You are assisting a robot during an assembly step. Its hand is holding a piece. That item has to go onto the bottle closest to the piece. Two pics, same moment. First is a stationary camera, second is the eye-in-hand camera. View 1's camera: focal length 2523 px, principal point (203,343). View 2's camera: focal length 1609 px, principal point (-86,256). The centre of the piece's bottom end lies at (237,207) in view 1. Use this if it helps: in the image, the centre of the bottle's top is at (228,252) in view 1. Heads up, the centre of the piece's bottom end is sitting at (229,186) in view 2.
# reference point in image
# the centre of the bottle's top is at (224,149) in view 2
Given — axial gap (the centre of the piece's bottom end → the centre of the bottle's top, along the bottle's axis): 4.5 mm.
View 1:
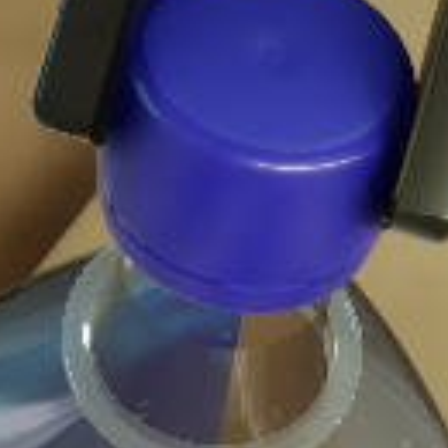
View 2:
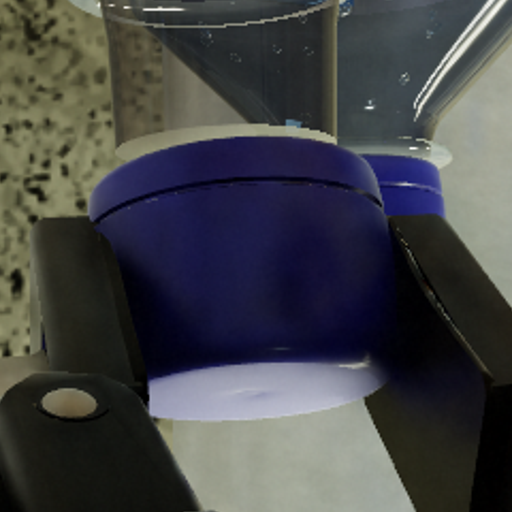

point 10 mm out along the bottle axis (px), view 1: (237,199)
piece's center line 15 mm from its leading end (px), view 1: (261,104)
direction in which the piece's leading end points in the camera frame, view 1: [-0.15, 0.62, 0.77]
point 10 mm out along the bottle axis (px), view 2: (228,243)
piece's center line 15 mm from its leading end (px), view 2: (241,327)
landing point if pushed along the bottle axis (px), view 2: (227,143)
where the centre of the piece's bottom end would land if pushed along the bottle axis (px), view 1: (233,230)

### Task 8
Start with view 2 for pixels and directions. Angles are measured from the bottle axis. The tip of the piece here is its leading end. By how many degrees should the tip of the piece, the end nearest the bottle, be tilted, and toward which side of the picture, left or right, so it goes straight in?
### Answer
3° to the right

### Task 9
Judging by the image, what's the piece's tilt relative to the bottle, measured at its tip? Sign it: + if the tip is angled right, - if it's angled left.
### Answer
-3°

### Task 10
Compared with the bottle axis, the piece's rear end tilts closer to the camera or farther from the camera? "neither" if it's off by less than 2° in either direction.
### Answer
closer

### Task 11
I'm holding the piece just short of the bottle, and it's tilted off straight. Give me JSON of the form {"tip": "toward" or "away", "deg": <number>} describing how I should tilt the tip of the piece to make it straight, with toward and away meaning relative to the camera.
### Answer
{"tip": "toward", "deg": 9}

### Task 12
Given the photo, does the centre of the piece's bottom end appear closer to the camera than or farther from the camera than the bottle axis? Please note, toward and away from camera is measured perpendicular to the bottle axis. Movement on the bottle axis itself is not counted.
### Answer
closer

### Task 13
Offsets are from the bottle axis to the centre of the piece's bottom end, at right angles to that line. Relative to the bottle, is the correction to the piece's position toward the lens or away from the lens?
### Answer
Away from the lens

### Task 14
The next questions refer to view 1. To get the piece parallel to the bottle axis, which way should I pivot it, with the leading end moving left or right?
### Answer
right
